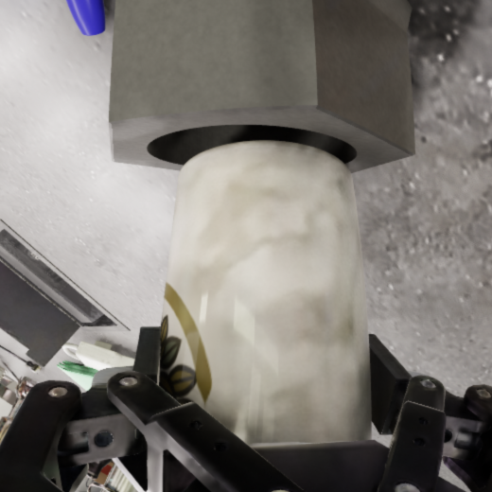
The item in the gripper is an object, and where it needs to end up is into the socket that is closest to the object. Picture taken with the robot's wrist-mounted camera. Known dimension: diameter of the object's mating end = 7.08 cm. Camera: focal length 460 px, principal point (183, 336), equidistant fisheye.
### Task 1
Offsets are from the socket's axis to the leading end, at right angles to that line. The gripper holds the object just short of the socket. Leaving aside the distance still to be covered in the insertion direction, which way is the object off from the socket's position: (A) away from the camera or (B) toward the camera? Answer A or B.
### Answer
A

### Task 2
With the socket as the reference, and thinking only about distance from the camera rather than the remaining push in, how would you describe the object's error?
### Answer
Further from the camera than the target

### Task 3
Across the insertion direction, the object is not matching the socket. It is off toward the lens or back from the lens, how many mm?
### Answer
Back from the lens, 7.4 mm.

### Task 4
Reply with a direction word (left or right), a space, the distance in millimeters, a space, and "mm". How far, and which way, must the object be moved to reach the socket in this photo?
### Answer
left 5.0 mm

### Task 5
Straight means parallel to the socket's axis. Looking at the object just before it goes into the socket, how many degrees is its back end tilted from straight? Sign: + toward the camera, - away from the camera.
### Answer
+12°

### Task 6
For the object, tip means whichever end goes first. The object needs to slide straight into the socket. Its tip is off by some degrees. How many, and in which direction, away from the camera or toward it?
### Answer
12 degrees, away from the camera.

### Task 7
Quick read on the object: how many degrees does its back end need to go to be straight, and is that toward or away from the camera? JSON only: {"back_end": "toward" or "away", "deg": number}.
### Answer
{"back_end": "away", "deg": 12}
